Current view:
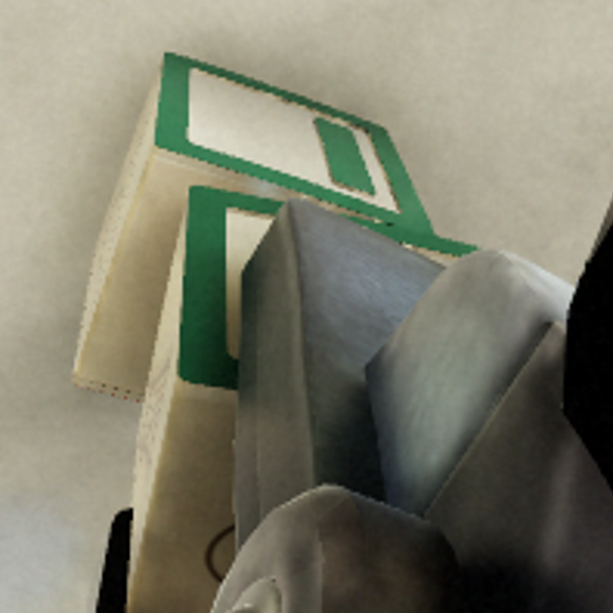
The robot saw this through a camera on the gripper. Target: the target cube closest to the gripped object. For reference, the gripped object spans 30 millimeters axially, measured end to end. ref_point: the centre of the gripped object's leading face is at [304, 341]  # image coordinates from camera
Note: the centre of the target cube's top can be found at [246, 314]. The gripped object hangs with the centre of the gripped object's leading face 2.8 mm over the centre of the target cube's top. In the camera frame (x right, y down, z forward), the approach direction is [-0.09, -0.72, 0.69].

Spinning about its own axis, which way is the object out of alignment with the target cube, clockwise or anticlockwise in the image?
It's out anticlockwise.

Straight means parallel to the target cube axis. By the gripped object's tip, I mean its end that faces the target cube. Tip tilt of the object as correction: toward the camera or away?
As correction, the tip should be tilted 2° toward the camera.

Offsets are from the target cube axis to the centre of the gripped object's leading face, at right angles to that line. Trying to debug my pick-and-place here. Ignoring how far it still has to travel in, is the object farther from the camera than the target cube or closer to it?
Farther

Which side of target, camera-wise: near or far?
Far.

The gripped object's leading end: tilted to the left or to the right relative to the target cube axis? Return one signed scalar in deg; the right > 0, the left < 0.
1

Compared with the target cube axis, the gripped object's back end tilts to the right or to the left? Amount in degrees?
Left, 1 degree

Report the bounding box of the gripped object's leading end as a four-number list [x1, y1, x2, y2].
[138, 183, 490, 467]

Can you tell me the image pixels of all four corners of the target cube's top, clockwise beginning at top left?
[152, 144], [440, 241], [318, 447], [70, 385]

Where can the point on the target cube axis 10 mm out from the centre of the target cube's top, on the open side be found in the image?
[251, 374]

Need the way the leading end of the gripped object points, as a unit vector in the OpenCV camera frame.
[-0.06, -0.70, 0.72]

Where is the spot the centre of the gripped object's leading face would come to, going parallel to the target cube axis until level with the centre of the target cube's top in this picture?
[301, 325]

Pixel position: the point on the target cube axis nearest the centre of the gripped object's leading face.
[247, 330]
